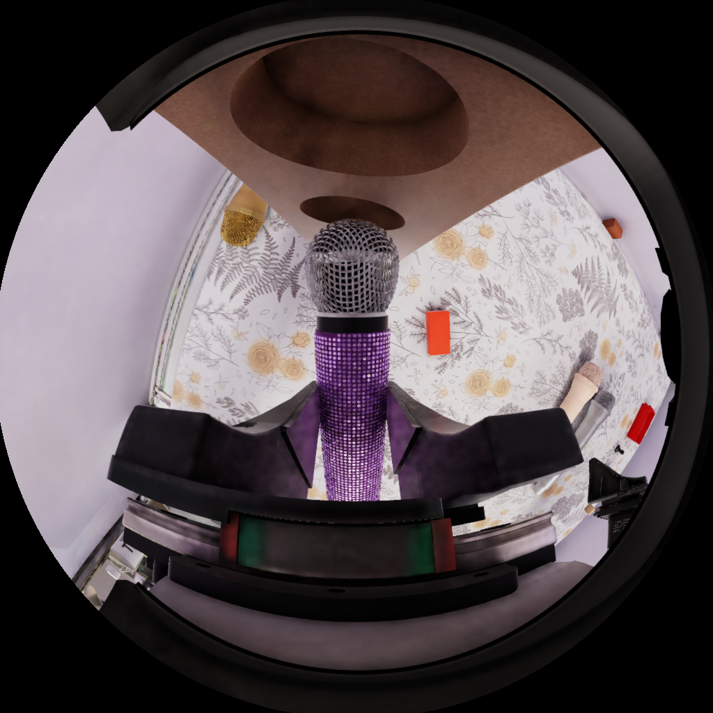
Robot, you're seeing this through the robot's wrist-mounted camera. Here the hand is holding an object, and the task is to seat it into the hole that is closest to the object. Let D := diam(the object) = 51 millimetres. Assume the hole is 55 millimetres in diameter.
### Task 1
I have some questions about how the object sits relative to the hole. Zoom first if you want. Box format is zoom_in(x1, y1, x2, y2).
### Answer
zoom_in(150, 90, 570, 510)
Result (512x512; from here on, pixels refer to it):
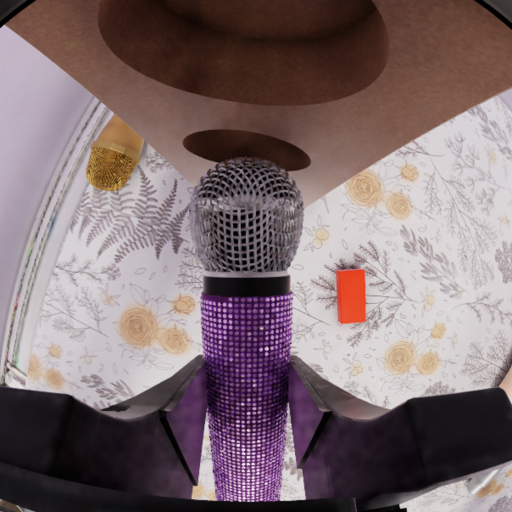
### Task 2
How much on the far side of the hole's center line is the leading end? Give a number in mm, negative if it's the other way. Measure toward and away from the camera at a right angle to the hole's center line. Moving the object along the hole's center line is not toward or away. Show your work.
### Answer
Leading end at (246, 159), hole at (246, 153)
Gap along the axis ≈ 0.7 mm
Pushed straight in, it lands at (246, 158)
Its miss has a component of 4.8 px farther from the camera
Scale that way ≈ 0.62 px/mm
Offset = 4.8 / 0.62 = 7.7 mm
Answer: +7.7
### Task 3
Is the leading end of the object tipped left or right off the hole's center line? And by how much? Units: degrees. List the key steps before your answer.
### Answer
Leading end at (246, 159)
50 mm back along its center line: (246, 268)
If it were straight, that would be at (228, 266)
The difference has a component of 17.8 px right
At about 2.22 px/mm, that's 17.8 / 2.22 = 8.0 mm
Its tail end leans asin(8.0 / 50) = 9° that way, so its leading end points left
Answer: left, 9°
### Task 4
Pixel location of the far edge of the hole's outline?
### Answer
(243, 168)
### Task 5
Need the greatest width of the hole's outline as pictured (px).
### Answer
130 px
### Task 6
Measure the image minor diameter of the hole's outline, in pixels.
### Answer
37 px
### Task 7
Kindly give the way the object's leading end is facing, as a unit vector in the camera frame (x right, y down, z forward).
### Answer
[0.00, -0.97, -0.23]
